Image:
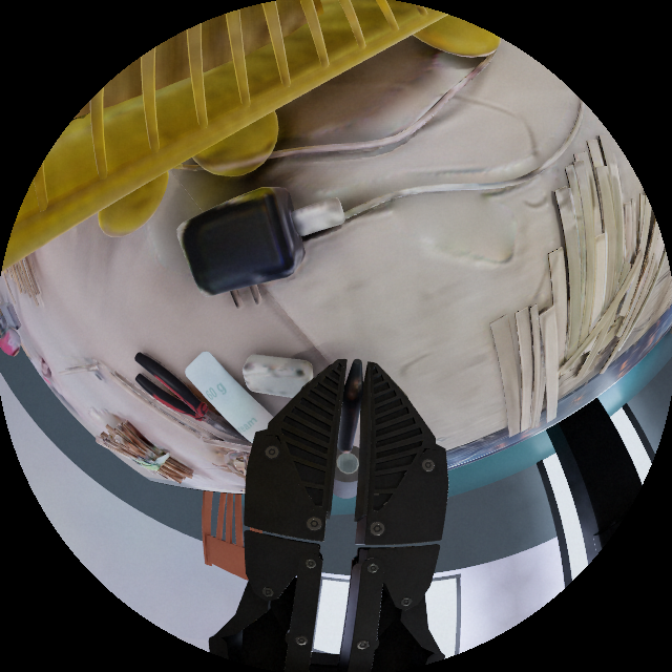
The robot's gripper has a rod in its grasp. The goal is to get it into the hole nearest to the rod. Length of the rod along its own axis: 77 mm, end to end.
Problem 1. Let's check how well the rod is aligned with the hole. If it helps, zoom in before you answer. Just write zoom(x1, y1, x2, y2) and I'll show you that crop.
zoom(290, 400, 400, 510)
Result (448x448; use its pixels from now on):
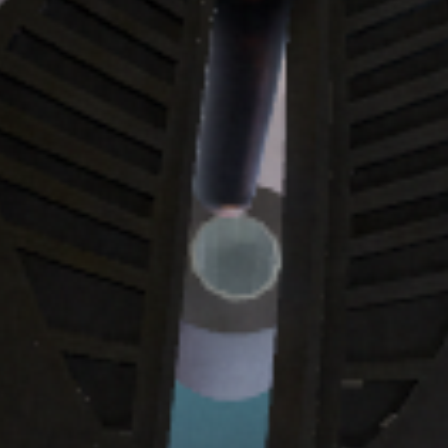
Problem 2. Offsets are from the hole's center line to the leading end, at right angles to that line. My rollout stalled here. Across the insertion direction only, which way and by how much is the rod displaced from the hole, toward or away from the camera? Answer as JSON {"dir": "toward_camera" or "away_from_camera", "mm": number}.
{"dir": "away_from_camera", "mm": 2}
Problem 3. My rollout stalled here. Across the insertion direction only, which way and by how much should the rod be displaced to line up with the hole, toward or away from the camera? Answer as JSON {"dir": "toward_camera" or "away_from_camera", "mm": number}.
{"dir": "toward_camera", "mm": 2}
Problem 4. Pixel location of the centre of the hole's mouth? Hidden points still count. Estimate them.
(235, 255)
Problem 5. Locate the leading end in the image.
(223, 191)
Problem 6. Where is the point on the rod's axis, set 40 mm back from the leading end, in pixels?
(245, 49)
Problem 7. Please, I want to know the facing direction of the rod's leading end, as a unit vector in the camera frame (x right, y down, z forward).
[-0.05, 0.82, 0.56]
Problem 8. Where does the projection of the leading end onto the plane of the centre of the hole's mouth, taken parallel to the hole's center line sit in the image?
(220, 245)
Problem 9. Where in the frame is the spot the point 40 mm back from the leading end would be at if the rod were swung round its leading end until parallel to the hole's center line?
(228, 50)
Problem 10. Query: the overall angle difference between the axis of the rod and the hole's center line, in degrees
3 degrees
